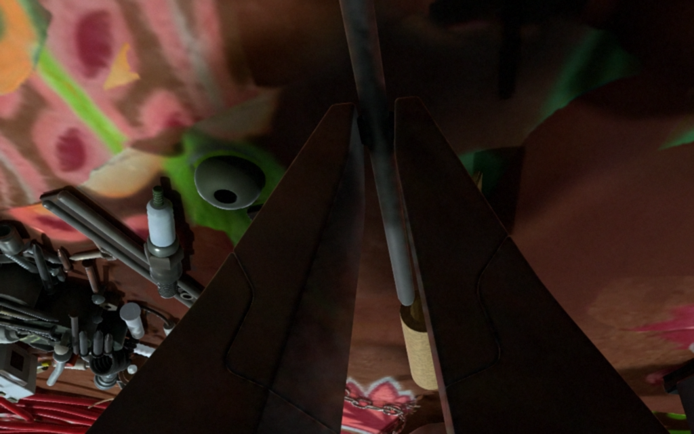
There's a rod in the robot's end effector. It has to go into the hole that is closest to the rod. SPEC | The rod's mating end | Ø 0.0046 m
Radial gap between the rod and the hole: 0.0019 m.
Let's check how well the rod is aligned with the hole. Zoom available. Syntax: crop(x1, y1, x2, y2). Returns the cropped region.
crop(330, 250, 500, 420)
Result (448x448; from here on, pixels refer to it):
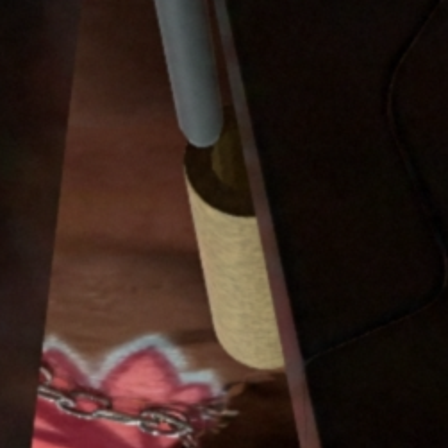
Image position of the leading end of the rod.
(204, 138)
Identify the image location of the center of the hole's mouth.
(247, 158)
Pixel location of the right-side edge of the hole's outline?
(282, 154)
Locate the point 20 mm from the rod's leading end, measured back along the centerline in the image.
(187, 40)
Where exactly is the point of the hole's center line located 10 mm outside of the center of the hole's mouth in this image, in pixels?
(242, 119)
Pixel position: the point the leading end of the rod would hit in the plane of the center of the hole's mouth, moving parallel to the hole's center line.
(217, 220)
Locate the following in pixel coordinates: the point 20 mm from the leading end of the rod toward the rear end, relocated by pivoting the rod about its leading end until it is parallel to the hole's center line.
(188, 39)
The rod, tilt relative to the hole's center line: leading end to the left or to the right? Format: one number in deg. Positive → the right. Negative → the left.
0
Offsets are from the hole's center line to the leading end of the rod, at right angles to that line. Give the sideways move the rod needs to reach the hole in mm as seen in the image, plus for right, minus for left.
+4 mm
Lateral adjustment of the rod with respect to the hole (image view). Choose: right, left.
Right
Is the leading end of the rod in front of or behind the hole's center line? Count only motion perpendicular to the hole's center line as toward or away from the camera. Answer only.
In front
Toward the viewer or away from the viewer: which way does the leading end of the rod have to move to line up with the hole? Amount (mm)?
Away, 7 mm
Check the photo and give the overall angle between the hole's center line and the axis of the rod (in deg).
0°
